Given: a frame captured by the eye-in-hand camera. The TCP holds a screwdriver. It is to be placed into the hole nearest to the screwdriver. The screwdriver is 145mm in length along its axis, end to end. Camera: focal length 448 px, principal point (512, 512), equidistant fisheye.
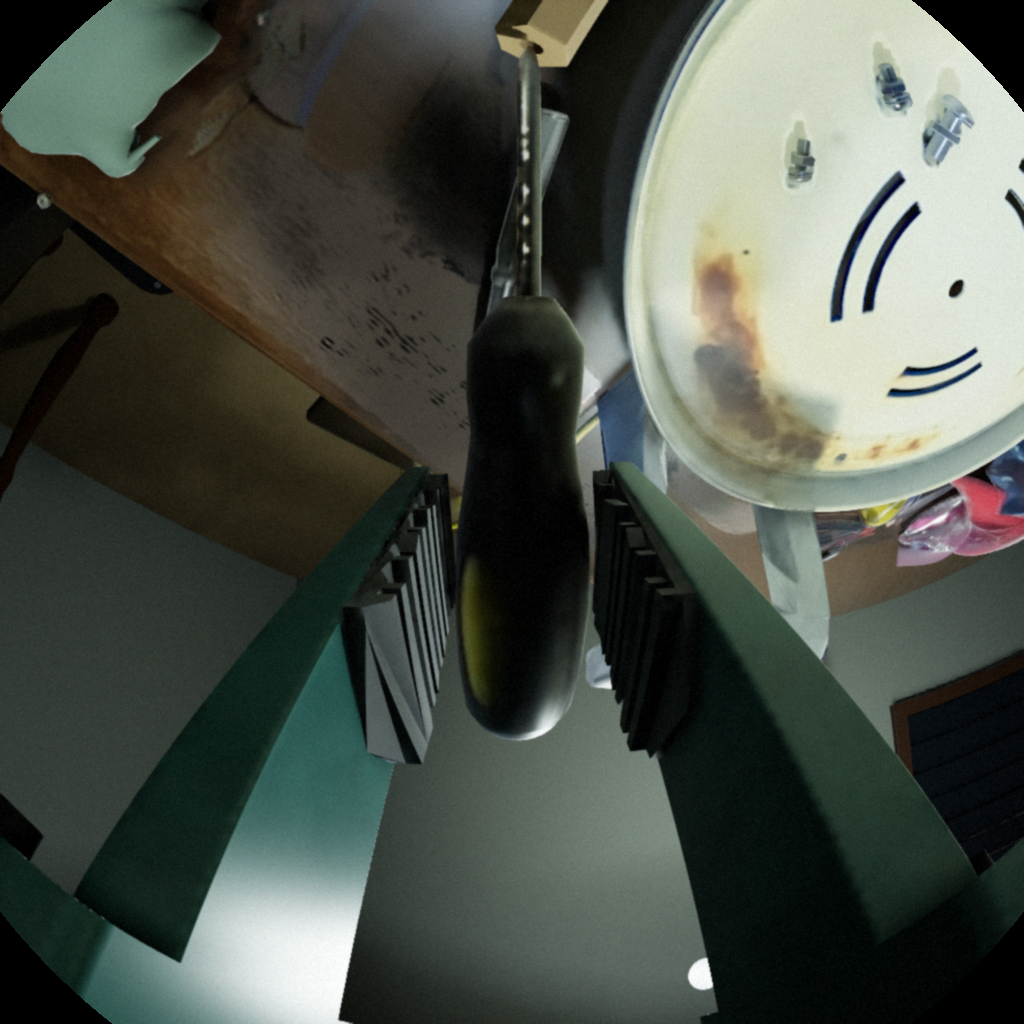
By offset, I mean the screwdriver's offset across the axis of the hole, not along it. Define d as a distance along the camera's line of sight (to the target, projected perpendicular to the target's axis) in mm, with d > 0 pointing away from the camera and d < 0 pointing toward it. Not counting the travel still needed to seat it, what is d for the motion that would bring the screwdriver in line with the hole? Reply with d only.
3.9

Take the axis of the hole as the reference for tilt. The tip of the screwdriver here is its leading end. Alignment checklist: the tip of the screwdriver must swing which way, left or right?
right

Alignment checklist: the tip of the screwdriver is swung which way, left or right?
left

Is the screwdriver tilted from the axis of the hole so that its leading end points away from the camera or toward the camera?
away

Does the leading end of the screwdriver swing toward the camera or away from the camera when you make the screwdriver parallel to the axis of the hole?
toward

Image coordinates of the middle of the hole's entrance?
(531, 47)

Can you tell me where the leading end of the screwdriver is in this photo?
(528, 47)

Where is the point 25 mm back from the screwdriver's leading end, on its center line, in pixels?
(527, 148)

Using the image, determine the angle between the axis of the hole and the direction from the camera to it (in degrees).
59

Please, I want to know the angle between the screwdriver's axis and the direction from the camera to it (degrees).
51

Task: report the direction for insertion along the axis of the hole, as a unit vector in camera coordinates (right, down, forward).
[0.40, -0.82, -0.41]

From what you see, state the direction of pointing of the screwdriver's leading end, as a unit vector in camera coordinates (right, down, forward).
[0.02, -0.94, -0.35]

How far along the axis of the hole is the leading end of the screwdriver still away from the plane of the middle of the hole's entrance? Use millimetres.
2.6 mm

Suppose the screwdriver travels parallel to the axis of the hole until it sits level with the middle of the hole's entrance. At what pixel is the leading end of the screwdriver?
(534, 38)

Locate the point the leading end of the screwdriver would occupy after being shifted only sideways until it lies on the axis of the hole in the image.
(526, 55)

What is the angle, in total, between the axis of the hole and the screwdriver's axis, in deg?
23
